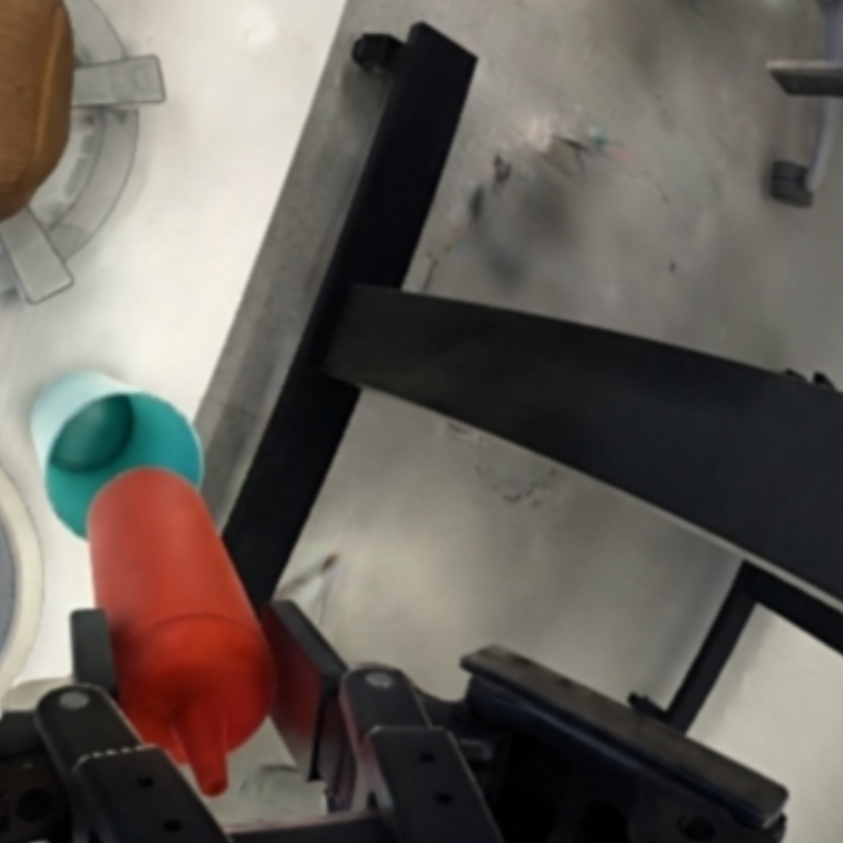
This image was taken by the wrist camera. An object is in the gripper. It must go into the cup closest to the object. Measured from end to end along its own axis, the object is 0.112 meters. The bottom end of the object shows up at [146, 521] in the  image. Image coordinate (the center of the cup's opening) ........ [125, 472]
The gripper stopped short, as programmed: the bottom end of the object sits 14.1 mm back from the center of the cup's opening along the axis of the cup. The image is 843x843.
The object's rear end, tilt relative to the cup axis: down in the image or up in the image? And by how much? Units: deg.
down, 4 degrees
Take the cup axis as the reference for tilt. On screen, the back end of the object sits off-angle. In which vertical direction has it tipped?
Down
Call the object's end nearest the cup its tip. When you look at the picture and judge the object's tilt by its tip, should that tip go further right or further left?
The tip should go further left.
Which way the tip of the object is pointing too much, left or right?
It points too much to the right.
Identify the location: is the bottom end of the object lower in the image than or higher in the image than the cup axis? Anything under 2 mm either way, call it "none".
lower
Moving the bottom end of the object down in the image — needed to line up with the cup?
no
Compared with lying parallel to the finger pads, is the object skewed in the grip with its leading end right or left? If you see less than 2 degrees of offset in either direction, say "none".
none
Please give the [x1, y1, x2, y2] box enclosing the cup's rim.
[47, 394, 200, 545]
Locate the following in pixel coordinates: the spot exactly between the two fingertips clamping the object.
[180, 645]
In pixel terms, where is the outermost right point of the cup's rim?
[200, 470]
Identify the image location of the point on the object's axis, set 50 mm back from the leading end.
[169, 607]
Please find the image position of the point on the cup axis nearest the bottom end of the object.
[137, 486]
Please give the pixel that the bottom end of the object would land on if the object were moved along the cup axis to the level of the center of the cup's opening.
[134, 506]
